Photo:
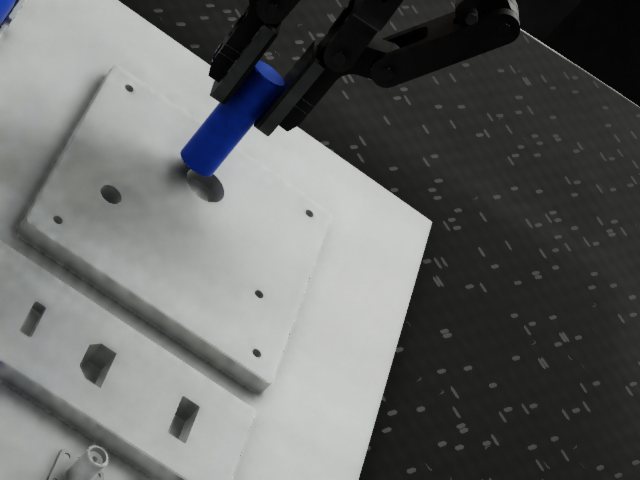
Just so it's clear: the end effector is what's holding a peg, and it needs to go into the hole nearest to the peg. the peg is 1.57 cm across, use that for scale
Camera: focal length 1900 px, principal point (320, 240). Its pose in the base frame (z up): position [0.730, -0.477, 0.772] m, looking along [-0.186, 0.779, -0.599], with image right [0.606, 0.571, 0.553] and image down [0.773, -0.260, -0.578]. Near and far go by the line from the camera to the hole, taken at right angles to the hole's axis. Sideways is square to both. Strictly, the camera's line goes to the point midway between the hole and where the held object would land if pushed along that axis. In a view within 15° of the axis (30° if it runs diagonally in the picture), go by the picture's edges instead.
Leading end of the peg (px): (195, 163)
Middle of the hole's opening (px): (205, 184)
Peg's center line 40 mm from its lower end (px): (255, 89)
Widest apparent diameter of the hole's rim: 43 px
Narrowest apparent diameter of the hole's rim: 26 px
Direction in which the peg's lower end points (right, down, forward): [-0.61, 0.71, 0.37]
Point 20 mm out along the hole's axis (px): (231, 154)
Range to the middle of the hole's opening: 76.3 cm
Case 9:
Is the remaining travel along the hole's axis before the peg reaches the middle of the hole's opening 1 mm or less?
No
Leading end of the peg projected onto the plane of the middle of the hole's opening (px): (188, 172)
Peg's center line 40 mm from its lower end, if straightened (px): (249, 101)
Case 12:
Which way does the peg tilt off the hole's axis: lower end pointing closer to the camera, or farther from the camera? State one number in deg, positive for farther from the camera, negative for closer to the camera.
-15
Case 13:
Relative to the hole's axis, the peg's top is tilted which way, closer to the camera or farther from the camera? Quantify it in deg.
Farther, 15 degrees
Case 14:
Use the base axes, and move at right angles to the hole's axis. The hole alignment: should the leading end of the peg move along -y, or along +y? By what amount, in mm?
+y, 3.6 mm
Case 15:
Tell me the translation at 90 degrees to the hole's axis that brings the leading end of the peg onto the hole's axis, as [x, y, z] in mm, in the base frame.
[7.7, 3.6, 0.0]
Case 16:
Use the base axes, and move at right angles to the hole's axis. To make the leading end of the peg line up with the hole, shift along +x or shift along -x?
+x
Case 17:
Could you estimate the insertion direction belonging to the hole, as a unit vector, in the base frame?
[0.00, 0.00, -1.00]
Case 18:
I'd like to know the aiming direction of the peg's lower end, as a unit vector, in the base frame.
[0.11, -0.24, -0.96]
